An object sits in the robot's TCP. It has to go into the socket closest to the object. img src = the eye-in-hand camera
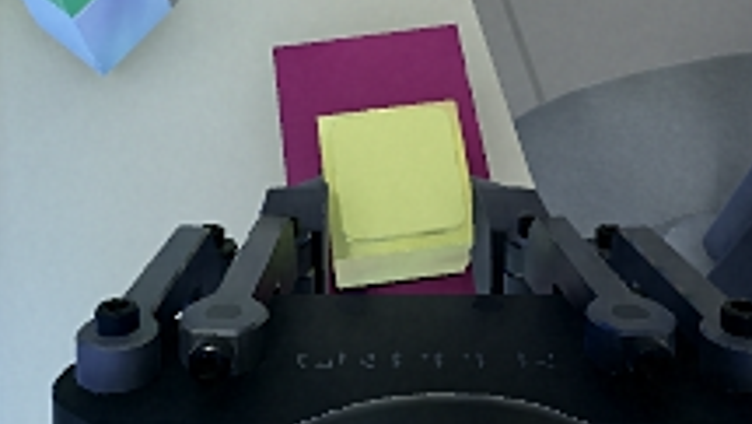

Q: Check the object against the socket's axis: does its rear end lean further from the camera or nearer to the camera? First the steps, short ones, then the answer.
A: If it were straight, the object would be seen about 17° from end-on
It's seen about 13° from end-on
Its rear end leans 17 - 13 = 4° nearer to the camera, so its leading end points further from the camera
Answer: Nearer
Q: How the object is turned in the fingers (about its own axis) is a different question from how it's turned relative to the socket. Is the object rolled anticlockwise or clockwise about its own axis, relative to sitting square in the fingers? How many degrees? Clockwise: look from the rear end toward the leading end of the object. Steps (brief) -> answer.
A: Across its leading end, its midline runs from (330, 223) to (453, 207)
Square in the fingers, that would run from (329, 215) to (454, 215)
So it's rolled about 7° anticlockwise
Answer: 7 degrees anticlockwise
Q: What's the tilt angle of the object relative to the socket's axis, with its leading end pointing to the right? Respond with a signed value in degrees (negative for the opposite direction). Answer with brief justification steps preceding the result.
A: Leading end at (391, 215)
30 mm back along its center line: (395, 186)
If it were straight, that would be at (394, 175)
The difference has a component of 1.7 px to the right
At about 4.41 px/mm, that's 1.7 / 4.41 = 0.4 mm
Its rear end leans asin(0.4 / 30) = 1° that way, so its leading end points to the left
Answer: -1
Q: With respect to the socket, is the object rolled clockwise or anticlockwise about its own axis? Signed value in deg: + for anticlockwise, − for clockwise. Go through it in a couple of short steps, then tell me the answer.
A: Across its leading end, its midline runs from (330, 223) to (453, 207)
Matched to the socket, that would run from (330, 224) to (453, 207)
So it's rolled about 1° clockwise
Answer: -1
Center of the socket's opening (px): (388, 219)
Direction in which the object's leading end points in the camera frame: [0.01, 0.46, 0.89]
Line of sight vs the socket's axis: 17 degrees
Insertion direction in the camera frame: [0.01, 0.53, 0.85]
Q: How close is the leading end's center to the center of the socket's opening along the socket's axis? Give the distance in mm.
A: Hard to tell from this far: roughly 0 to 15 mm. A closer look would help.
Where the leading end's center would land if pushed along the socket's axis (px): (391, 219)
